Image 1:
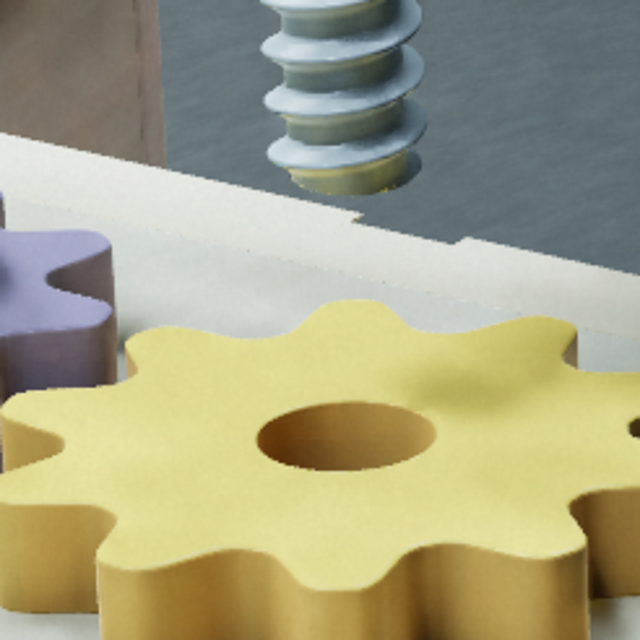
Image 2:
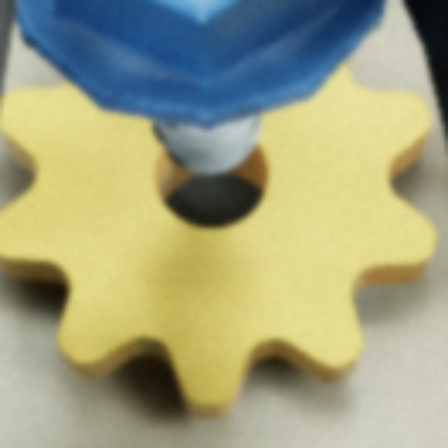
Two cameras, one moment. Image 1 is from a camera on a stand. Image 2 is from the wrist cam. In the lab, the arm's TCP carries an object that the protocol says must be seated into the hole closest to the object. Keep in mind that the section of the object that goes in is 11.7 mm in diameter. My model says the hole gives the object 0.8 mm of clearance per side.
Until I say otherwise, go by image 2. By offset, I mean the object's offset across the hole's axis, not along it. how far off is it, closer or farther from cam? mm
closer, 1.7 mm
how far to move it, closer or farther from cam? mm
farther, 1.7 mm
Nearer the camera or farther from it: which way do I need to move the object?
Farther from it.
